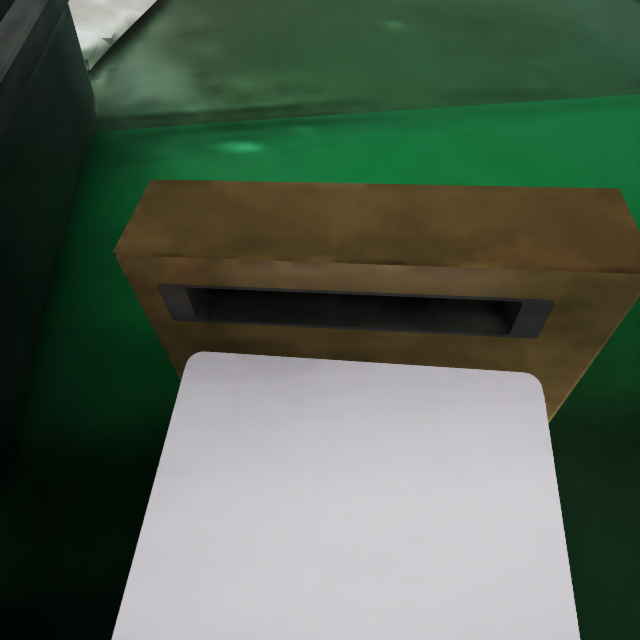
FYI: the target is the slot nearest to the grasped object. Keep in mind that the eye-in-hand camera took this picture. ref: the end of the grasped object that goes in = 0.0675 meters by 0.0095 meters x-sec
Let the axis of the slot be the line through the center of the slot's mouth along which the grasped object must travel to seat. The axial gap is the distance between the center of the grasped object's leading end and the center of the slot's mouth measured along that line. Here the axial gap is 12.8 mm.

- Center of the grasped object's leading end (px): (358, 369)
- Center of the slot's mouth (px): (348, 311)
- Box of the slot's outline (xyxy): [184, 287, 523, 334]
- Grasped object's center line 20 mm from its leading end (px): (351, 471)
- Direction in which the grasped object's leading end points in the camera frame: [0.10, -0.85, 0.51]
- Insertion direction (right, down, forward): [0.10, -0.78, 0.62]
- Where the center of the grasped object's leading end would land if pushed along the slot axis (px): (361, 319)
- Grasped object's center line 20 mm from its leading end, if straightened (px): (352, 467)
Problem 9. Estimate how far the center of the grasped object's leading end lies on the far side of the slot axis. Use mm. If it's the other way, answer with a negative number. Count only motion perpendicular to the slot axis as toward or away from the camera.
2.6
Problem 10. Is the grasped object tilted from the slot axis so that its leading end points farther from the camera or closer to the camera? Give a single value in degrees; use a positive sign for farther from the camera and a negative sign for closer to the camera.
-7
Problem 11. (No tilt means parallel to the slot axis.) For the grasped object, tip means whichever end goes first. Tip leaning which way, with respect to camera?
Toward the camera.
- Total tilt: 7 degrees
